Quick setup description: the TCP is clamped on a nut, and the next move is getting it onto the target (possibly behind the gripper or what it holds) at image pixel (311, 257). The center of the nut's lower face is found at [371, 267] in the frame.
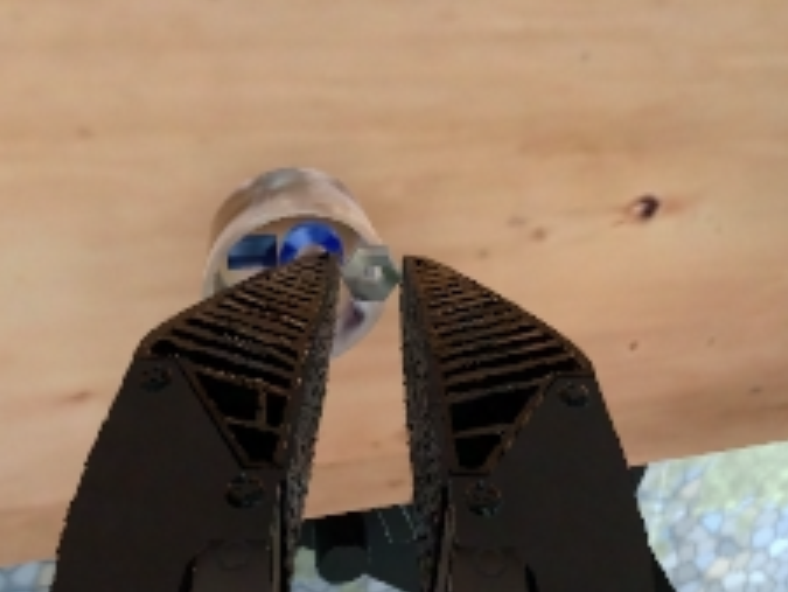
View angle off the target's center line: 29°
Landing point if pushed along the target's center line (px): [358, 226]
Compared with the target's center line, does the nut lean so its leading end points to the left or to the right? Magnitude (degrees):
Unclear from this view: probably between 5° left and 28° right. I'd look again from closer, or from another side.
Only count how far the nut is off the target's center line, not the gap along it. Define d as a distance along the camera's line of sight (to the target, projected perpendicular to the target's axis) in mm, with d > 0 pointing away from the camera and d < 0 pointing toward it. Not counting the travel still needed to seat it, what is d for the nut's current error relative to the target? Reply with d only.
-5.4
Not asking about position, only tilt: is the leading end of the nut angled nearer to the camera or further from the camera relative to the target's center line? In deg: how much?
Hard to tell from this view: somewhere between 15° nearer and 17° further. A closer look or another angle would help.
